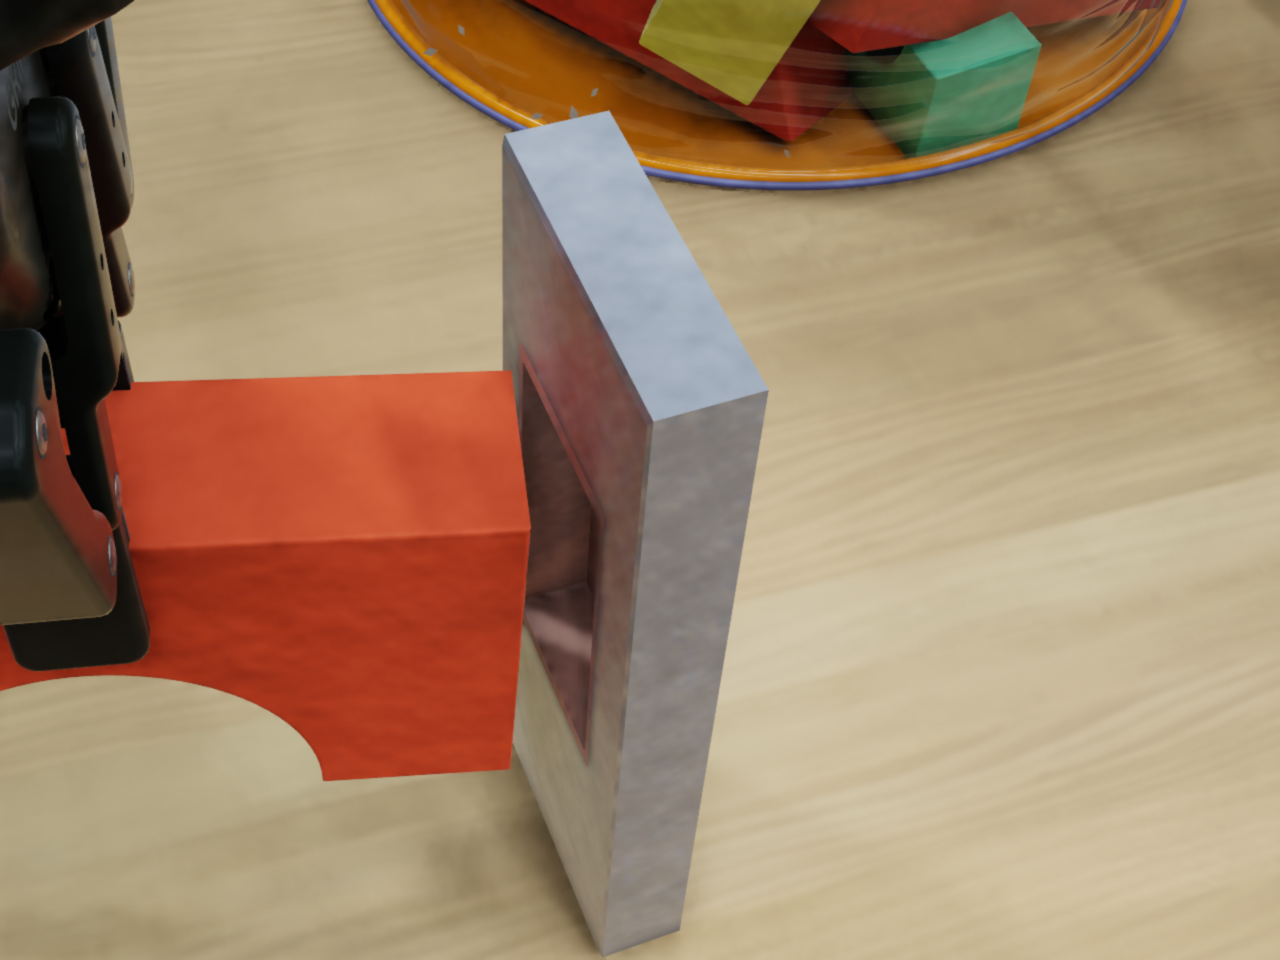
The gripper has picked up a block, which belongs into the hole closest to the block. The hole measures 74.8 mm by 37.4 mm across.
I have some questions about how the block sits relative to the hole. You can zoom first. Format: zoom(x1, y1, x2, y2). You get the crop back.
zoom(30, 170, 780, 920)
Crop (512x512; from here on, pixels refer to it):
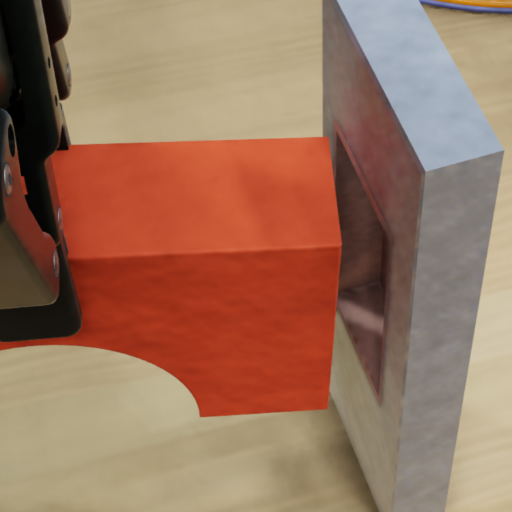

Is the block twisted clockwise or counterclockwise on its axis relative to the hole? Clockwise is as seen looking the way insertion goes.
counterclockwise

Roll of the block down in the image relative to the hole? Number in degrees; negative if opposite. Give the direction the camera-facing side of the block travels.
-2

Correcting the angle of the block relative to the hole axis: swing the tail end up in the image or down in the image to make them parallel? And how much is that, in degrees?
13° down

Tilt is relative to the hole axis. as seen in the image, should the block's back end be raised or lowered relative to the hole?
it should be lowered.

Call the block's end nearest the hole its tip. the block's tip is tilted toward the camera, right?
yes

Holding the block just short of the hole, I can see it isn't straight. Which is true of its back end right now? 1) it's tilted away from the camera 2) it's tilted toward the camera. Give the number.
1

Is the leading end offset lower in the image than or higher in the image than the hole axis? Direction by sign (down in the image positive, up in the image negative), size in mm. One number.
0

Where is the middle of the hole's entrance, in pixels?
(358, 270)

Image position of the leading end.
(328, 279)

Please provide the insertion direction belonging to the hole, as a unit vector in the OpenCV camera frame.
[0.93, -0.26, 0.27]

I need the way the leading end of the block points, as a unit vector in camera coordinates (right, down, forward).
[0.99, -0.04, 0.16]

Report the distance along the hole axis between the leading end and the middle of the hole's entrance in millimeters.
9 mm

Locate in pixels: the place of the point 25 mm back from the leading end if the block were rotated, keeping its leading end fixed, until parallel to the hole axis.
(239, 305)

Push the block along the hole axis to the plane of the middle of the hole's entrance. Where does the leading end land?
(358, 270)

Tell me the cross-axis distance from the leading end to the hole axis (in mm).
0

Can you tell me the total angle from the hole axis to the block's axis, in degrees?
15
